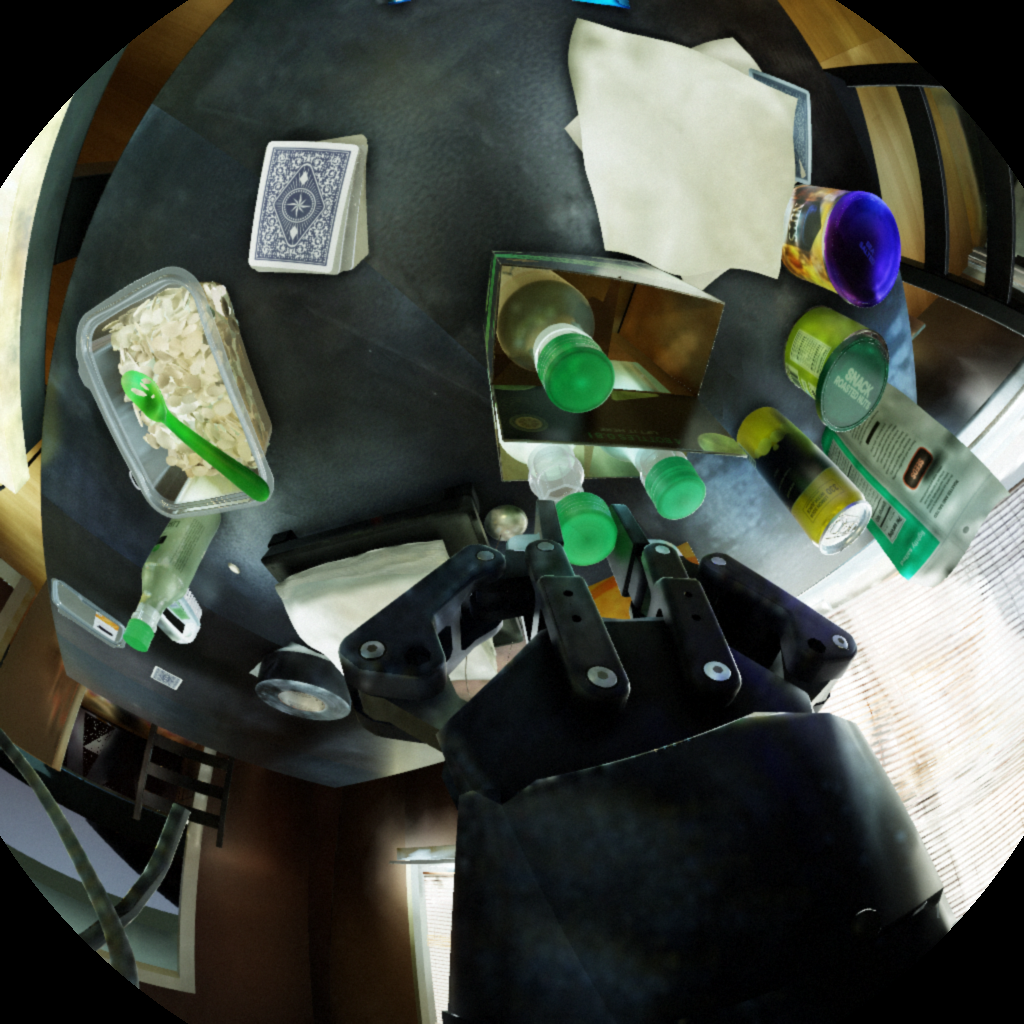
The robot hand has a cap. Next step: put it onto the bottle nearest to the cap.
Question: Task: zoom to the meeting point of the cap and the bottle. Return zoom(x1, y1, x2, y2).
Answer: zoom(490, 460, 620, 590)
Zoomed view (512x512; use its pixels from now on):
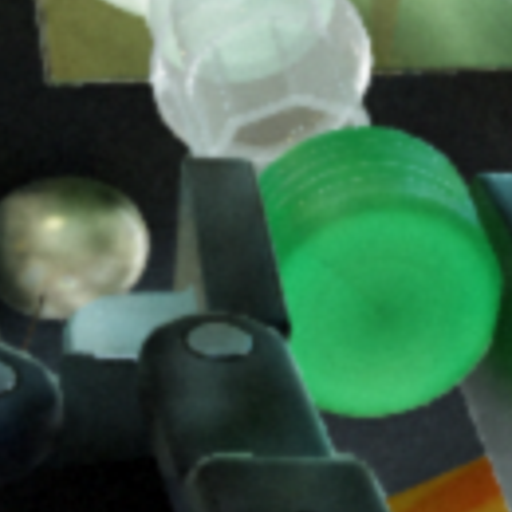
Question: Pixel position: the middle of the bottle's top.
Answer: (292, 169)
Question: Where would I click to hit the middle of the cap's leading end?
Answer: (352, 229)
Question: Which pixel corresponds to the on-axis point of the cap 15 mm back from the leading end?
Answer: (375, 300)
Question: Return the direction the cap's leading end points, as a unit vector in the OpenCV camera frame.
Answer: [-0.01, -0.44, 0.90]
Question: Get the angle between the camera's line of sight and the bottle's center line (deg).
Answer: 42 deg
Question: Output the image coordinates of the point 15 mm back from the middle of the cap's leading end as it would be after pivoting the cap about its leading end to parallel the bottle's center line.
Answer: (385, 330)
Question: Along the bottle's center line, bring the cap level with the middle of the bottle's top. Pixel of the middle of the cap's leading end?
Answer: (340, 193)
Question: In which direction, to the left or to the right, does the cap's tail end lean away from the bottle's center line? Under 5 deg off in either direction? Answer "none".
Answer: none
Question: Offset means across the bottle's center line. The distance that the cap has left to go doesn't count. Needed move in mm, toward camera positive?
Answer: 5 mm
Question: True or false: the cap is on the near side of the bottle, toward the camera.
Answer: False
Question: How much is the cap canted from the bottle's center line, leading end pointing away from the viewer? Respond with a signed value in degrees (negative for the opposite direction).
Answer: 16
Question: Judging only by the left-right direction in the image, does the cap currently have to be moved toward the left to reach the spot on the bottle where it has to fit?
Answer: Yes
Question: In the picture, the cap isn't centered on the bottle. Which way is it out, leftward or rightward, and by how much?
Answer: Rightward, 4 mm
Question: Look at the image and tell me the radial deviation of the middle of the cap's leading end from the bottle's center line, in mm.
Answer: 7 mm
